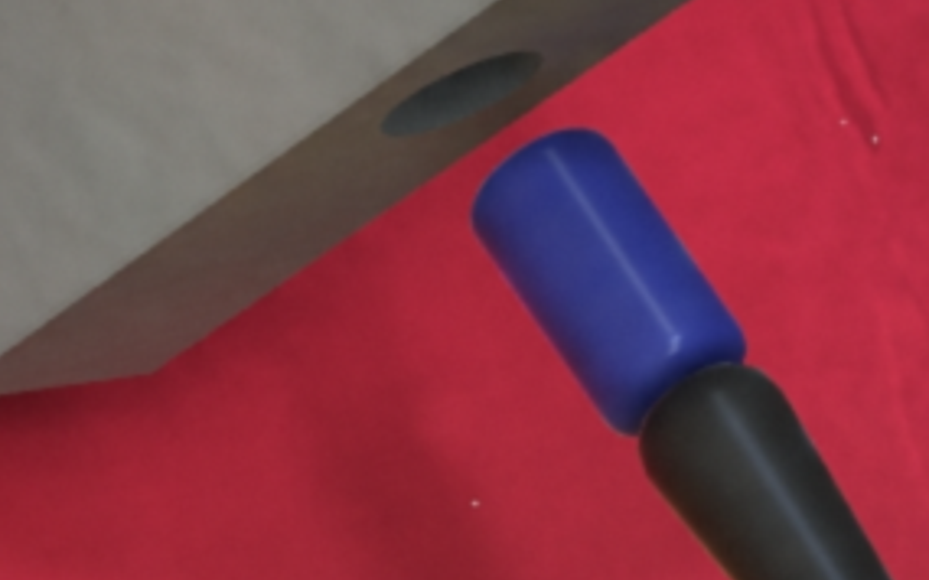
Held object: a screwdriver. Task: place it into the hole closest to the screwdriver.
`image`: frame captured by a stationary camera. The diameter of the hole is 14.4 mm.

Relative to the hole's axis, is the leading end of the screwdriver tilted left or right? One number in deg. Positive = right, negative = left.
-10
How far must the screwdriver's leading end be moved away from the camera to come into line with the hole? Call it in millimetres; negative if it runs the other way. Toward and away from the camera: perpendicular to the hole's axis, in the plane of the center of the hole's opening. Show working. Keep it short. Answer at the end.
Leading end at [531, 173], hole at [461, 94]
Gap along the axis ≈ 7.4 mm
Pushed straight in, it lands at [494, 93]
Its miss has a component of 12.8 px away from the camera
Scale that way ≈ 3.18 px/mm
Offset = 12.8 / 3.18 = 4.0 mm
Answer: -4.0
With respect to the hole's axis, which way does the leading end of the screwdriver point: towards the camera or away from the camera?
away
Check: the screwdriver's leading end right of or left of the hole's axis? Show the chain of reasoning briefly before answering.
Leading end at [531, 173], hole at [461, 94]
Gap along the axis ≈ 7.4 mm
Pushed straight in, it lands at [494, 93]
Its miss has a component of 30.2 px right
Scale that way ≈ 12.33 px/mm
Offset = 30.2 / 12.33 = 2.4 mm
Answer: right
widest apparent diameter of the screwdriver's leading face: 163 px
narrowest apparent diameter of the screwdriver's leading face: 70 px
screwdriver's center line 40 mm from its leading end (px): [799, 550]
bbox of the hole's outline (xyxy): [379, 51, 543, 136]
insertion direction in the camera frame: [-0.41, -0.90, 0.18]
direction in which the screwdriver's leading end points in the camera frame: [-0.53, -0.76, 0.38]
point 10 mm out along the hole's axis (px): [511, 203]
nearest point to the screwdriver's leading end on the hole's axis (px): [498, 175]
